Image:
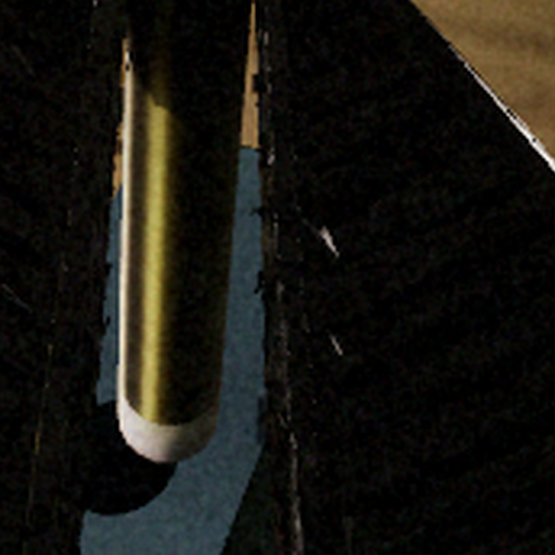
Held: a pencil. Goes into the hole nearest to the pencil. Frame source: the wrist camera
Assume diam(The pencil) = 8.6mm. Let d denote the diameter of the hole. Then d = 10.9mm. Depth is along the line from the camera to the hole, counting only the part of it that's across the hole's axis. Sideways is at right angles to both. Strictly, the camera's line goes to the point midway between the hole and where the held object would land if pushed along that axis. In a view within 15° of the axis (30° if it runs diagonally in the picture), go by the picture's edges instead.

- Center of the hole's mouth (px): [119, 455]
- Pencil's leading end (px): [168, 418]
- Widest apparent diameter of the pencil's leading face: 100 px
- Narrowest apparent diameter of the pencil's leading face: 95 px
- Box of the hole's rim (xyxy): [59, 398, 179, 515]
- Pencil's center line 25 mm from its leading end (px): [176, 257]
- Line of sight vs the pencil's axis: 28 degrees
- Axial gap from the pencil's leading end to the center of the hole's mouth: 4.9 mm
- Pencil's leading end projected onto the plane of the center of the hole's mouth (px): [180, 449]
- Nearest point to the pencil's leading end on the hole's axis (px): [106, 424]

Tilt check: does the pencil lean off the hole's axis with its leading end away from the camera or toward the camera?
Away

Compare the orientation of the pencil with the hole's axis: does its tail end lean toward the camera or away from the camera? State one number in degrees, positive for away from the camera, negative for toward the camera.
-8

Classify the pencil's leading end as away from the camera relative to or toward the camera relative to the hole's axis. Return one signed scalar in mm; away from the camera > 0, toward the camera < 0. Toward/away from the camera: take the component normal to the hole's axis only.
-2.1

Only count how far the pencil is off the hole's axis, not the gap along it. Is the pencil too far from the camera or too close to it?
Too close to the camera, by 2.1 mm.

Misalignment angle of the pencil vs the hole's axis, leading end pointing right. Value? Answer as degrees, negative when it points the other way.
-12

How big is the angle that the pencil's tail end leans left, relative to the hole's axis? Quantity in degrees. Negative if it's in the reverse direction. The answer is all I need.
-12
